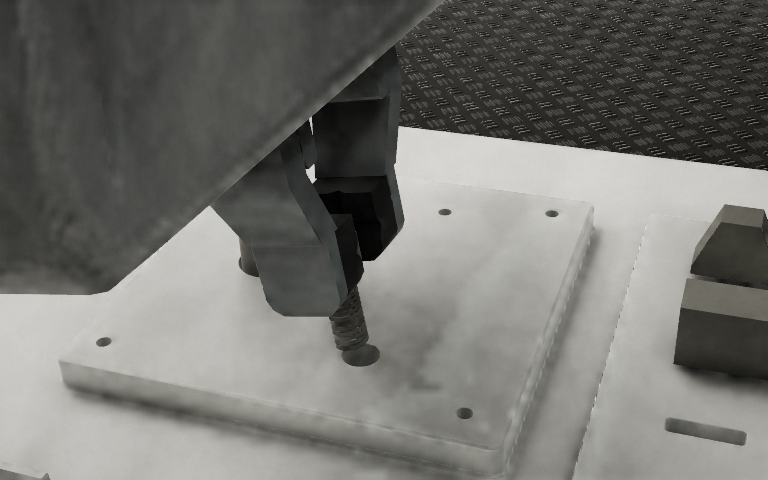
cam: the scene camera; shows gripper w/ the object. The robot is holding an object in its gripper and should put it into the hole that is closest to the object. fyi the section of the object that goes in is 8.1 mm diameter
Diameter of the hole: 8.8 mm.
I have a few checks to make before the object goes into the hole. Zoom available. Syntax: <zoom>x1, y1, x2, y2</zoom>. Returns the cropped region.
<zoom>300, 280, 400, 380</zoom>
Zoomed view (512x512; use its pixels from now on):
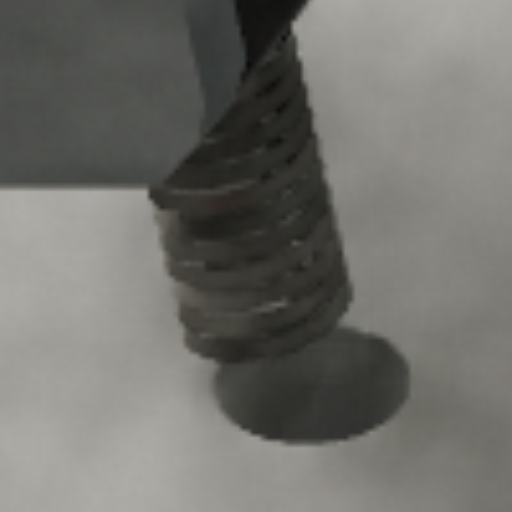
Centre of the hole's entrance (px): [312, 381]
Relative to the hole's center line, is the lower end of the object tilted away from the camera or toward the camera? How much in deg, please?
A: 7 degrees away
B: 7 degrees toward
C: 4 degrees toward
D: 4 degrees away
B
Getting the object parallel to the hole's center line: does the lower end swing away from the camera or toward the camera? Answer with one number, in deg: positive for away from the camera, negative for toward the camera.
+7
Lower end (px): [269, 320]
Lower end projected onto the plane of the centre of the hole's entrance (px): [270, 345]
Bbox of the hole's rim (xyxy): [216, 323, 408, 441]
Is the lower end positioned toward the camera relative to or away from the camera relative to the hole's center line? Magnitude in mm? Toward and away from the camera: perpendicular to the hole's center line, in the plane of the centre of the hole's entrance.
Away, 3 mm
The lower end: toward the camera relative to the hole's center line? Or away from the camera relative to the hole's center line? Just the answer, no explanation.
Away
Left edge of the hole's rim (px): [215, 387]
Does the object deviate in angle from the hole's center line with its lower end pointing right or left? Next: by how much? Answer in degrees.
Right, 8 degrees
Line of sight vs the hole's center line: 53 degrees
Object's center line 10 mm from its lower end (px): [225, 132]
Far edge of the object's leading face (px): [268, 276]
